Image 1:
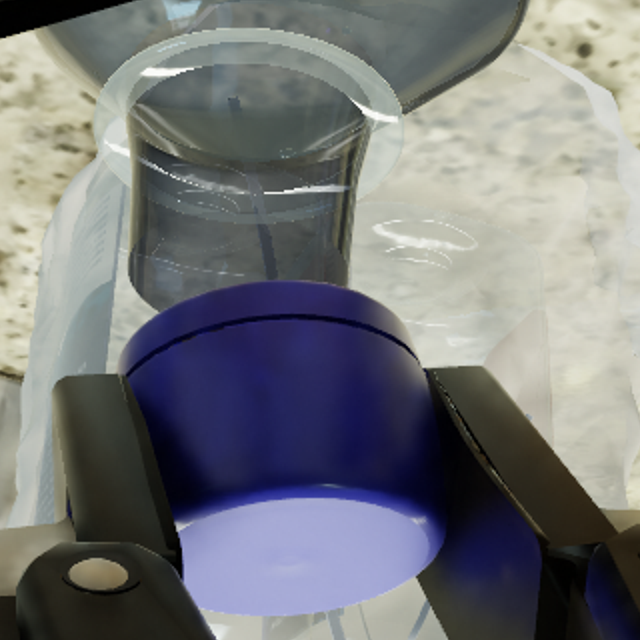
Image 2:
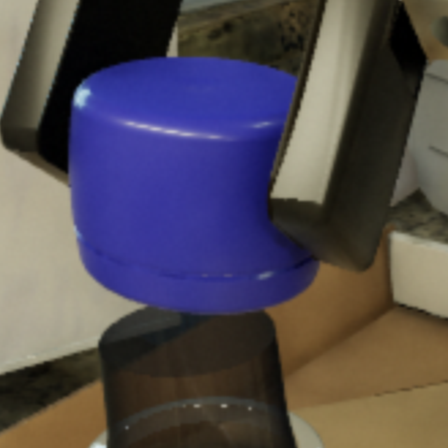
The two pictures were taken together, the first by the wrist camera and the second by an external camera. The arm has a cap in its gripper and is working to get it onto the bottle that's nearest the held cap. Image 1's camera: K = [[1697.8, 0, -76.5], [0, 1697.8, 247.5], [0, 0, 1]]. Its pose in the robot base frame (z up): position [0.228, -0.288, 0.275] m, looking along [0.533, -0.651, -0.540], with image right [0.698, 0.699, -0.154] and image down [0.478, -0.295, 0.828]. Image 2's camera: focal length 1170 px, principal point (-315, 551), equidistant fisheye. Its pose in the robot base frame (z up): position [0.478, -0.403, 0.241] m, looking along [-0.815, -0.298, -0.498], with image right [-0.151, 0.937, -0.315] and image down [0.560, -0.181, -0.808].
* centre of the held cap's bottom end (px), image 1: (261, 358)
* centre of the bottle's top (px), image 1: (236, 276)
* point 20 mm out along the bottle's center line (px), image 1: (225, 449)
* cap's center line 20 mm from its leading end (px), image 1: (286, 542)
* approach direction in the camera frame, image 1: [0.15, -0.83, 0.54]
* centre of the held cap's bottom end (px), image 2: (199, 261)
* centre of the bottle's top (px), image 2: (186, 334)
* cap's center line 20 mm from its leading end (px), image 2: (199, 100)
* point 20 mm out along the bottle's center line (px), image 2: (162, 181)
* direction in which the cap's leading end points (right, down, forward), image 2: [0.19, 0.78, 0.60]
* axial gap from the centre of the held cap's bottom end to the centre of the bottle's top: 10 mm
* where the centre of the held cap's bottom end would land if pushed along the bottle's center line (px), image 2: (209, 335)
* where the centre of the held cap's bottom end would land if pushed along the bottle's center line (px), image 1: (266, 275)
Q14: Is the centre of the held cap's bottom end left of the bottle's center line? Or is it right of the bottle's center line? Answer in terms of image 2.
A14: right
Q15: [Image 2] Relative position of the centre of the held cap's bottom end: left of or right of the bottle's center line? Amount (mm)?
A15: right, 3 mm
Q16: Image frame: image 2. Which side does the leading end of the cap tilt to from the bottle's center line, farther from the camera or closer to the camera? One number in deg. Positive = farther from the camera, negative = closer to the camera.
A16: +3
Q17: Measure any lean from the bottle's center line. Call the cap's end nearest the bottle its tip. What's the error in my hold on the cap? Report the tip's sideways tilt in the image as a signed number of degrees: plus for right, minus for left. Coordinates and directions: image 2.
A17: -9°
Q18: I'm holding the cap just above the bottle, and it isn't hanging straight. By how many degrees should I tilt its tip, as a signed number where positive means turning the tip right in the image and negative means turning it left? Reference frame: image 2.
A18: 9°
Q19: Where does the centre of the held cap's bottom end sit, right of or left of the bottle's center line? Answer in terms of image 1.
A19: right
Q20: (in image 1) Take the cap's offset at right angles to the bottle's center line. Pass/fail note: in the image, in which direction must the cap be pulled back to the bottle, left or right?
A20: Left
